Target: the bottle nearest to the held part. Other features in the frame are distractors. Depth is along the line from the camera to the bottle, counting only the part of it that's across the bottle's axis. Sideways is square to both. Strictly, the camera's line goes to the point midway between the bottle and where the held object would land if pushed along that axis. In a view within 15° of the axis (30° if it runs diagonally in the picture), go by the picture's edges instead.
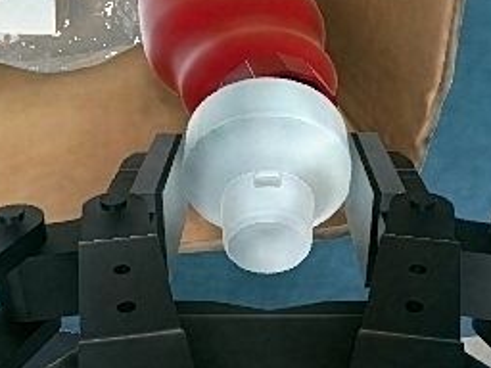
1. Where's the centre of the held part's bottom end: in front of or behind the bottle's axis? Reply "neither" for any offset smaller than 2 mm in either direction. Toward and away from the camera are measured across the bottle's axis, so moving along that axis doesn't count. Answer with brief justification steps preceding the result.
Leading end at (266, 142), bottle at (280, 127)
Gap along the axis ≈ 15.3 mm
Pushed straight on, it lands at (254, 115)
Its miss has a component of 21.8 px toward the viewer
Scale that way ≈ 3.06 px/mm
Offset = 21.8 / 3.06 = 7.1 mm
Answer: in front

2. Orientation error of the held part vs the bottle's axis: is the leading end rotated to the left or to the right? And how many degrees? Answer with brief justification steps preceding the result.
Leading end at (266, 142)
30 mm back along its center line: (267, 229)
If it were straight, that would be at (295, 209)
The difference has a component of 34.4 px to the left
At about 4.53 px/mm, that's 34.4 / 4.53 = 7.6 mm
Its back end leans asin(7.6 / 30) = 15° that way, so its leading end points to the right
Answer: right, 15 degrees

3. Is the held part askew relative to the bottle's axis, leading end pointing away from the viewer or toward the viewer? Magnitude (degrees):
toward, 6 degrees

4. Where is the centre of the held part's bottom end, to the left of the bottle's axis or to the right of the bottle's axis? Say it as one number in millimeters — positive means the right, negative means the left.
-5.1

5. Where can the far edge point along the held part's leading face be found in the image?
(293, 195)

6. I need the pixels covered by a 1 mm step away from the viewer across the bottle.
3.0

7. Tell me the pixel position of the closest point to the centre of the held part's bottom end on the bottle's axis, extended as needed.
(294, 154)
